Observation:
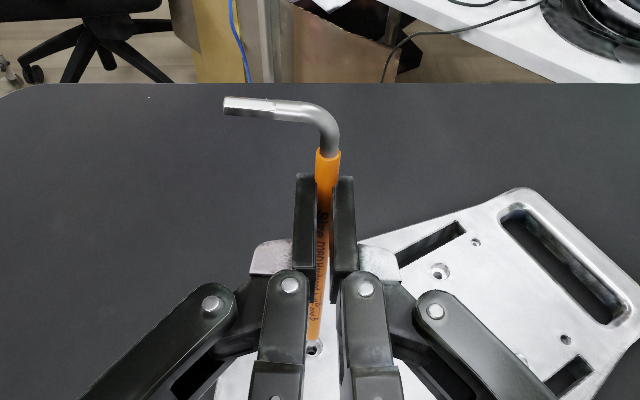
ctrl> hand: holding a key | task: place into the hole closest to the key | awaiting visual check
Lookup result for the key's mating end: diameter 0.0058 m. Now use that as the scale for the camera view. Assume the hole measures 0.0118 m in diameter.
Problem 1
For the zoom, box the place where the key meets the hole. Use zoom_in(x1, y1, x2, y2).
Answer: zoom_in(270, 280, 370, 380)
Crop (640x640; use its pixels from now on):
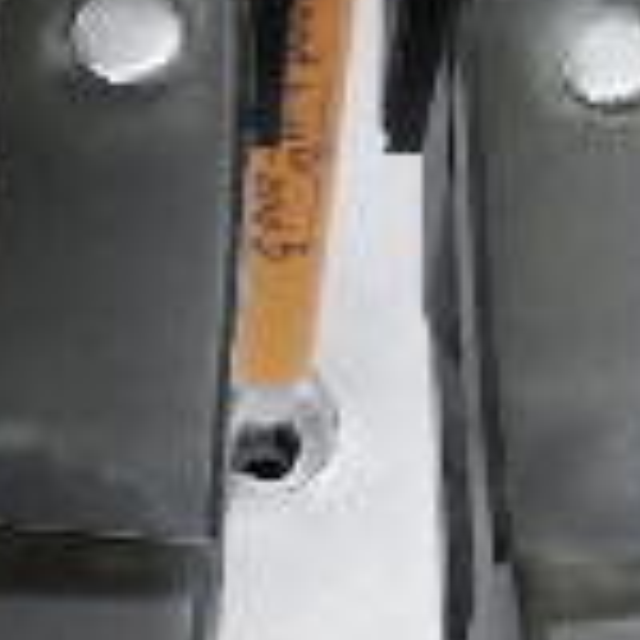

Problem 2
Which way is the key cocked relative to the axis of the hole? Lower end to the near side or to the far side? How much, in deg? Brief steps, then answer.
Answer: If it were straight, the key would be seen about 19° from end-on
It's seen about 24° from end-on
Its rear end leans 24 - 19 = 5° to the far side, so its lower end points to the near side
Final answer: Near side, 5°

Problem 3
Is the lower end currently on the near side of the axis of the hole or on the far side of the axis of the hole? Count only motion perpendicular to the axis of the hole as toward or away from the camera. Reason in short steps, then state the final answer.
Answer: Lower end at (265, 401), hole at (268, 424)
Gap along the axis ≈ 21.0 mm
Pushed straight in, it lands at (259, 478)
Its miss has a component of 54.3 px to the near side
Scale that way ≈ 10.9 px/mm
Offset = 54.3 / 10.9 = 5.0 mm
Final answer: Near side

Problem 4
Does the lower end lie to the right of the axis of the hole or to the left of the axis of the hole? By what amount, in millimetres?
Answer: Left, 0.5 mm

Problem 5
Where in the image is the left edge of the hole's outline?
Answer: (204, 419)

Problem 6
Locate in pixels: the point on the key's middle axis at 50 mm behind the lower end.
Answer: (289, 112)

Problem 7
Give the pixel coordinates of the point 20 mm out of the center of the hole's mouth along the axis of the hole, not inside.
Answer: (274, 349)

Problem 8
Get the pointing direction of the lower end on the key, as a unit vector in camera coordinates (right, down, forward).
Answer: [-0.05, 0.66, 0.75]

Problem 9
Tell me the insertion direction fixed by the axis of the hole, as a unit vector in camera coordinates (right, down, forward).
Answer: [-0.04, 0.59, 0.80]
